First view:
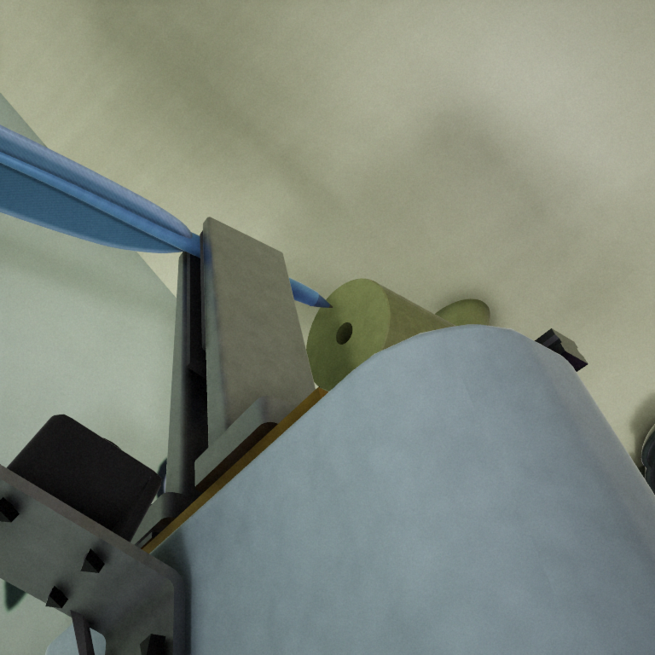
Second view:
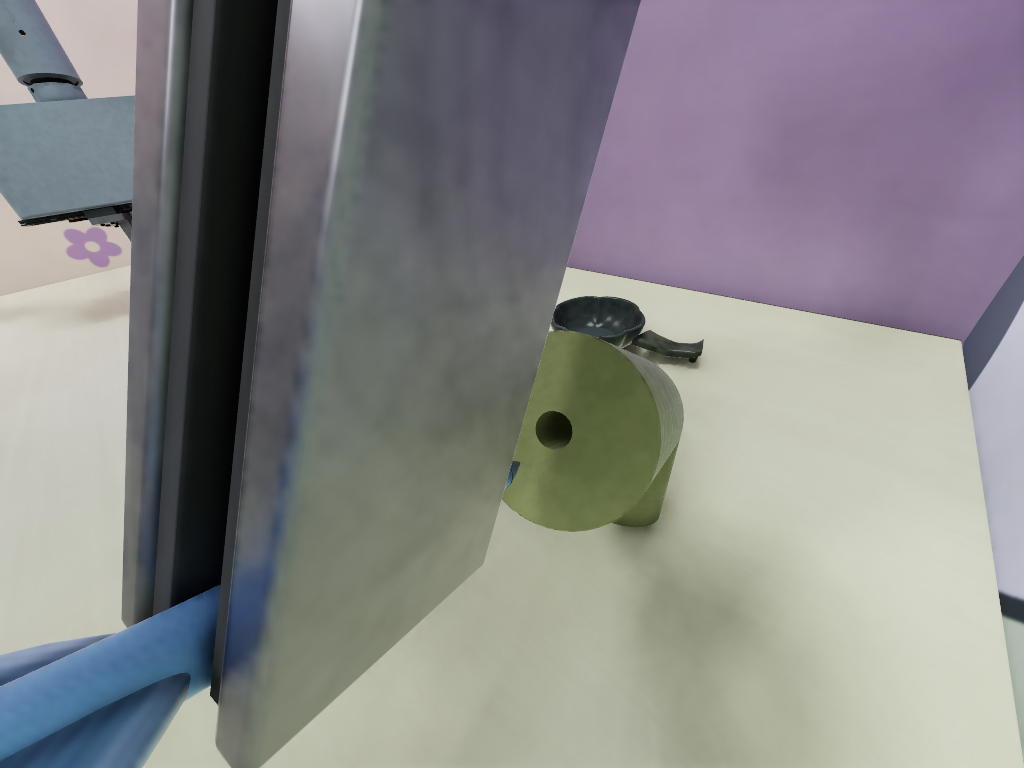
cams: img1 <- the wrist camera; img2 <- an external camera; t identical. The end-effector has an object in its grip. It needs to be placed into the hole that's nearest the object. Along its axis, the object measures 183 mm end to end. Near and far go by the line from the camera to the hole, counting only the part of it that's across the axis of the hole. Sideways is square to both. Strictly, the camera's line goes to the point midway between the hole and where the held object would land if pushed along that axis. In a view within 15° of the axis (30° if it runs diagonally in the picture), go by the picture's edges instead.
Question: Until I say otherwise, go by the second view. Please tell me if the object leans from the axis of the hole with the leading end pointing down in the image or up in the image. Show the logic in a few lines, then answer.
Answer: Leading end at x=519, y=462
50 mm back along its center line: x=299, y=591
If it were straight, that would be at x=284, y=552
The difference has a component of 42.0 px down in the image
At about 10.66 px/mm, that's 42.0 / 10.66 = 3.9 mm
Its tail end leans asin(3.9 / 50) = 4° that way, so its leading end points up in the image
Answer: Up
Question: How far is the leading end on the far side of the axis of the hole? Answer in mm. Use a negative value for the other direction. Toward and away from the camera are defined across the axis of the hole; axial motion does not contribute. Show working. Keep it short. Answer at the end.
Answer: The second view: leading end at x=519, y=462, hole at x=553, y=430
The first view: leading end at x=332, y=307, hole at x=344, y=333
Let g be the gap along the axis, d the offset away from the second view's camera, and s the offset downward in the second view
s ≈ 4.5 mm
In the second view it looks 9.1 mm out along the axis: 0.4 g + 0.92 d - 0.06 s = 9.1
In the first view it looks 8.2 mm out along the axis: 0.79 g - 0.01 d + 0.62 s = 8.2
Solving: g = 6.9 mm, d = 7.2 mm
Answer: 7.2
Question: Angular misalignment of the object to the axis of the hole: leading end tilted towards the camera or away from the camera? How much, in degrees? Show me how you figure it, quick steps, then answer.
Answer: Leading end at x=519, y=462
50 mm back along its center line: x=299, y=591
If it were straight, that would be at x=284, y=552
The difference has a component of 6.4 px towards the camera
At about 5.68 px/mm, that's 6.4 / 5.68 = 1.1 mm
Its tail end leans asin(1.1 / 50) = 1° that way, so its leading end points away from the camera
Answer: 1° away
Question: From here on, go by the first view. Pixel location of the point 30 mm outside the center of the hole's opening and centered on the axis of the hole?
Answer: x=283, y=306
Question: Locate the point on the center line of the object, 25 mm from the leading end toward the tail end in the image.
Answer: x=278, y=283
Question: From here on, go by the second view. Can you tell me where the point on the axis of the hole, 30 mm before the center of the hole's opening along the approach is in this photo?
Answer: x=479, y=449
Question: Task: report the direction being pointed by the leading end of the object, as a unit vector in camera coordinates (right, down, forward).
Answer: [0.44, -0.05, 0.89]
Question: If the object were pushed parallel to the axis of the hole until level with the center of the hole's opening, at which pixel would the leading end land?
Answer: x=532, y=457
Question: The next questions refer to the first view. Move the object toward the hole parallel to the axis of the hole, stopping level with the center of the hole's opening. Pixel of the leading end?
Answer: x=345, y=313
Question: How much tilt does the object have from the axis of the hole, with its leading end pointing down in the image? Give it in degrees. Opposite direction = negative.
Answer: -1
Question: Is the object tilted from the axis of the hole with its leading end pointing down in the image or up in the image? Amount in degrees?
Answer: 1° up
